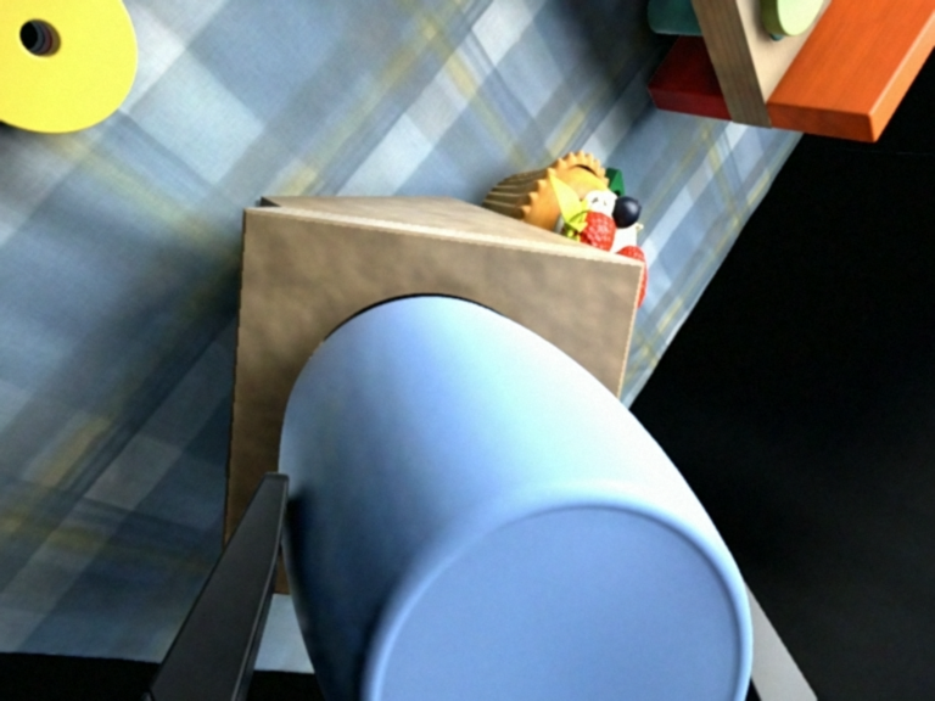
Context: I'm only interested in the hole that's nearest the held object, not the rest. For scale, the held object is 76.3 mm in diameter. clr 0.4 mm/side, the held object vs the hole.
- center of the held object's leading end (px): (427, 437)
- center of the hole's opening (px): (428, 426)
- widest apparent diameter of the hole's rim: 269 px
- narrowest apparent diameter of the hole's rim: 254 px
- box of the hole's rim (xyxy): [292, 293, 560, 548]
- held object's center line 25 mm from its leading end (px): (444, 466)
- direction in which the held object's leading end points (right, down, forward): [-0.22, -0.15, 0.96]
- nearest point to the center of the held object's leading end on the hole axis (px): (427, 438)
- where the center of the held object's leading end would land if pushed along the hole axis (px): (428, 424)
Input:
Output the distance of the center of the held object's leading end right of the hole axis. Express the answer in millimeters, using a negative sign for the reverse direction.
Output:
0.1
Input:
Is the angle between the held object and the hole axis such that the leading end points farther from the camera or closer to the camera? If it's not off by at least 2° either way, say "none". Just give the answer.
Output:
farther
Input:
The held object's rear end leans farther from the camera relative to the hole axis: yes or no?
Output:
no
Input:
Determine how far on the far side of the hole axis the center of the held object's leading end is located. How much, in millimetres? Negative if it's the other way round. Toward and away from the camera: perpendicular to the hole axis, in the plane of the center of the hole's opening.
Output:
-0.5
